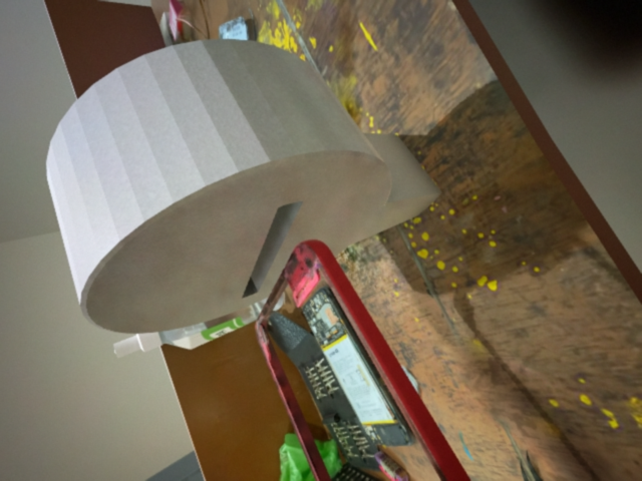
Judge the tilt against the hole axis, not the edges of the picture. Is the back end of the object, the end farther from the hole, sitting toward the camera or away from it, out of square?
Toward the camera

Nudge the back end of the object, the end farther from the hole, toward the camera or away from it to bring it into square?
Away from it

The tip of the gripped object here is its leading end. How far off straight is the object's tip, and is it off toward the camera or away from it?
7°, away from the camera

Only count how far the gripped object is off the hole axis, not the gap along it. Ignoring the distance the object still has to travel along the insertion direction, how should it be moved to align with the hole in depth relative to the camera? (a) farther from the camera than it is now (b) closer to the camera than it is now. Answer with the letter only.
b

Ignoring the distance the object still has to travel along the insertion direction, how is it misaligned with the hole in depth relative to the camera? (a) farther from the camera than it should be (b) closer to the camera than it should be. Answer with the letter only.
a

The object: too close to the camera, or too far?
Too far

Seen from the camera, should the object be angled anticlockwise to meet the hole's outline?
Yes

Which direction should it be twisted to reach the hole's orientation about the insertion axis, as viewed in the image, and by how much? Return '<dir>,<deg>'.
counterclockwise,5

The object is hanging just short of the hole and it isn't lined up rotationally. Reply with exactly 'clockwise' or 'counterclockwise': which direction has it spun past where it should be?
clockwise
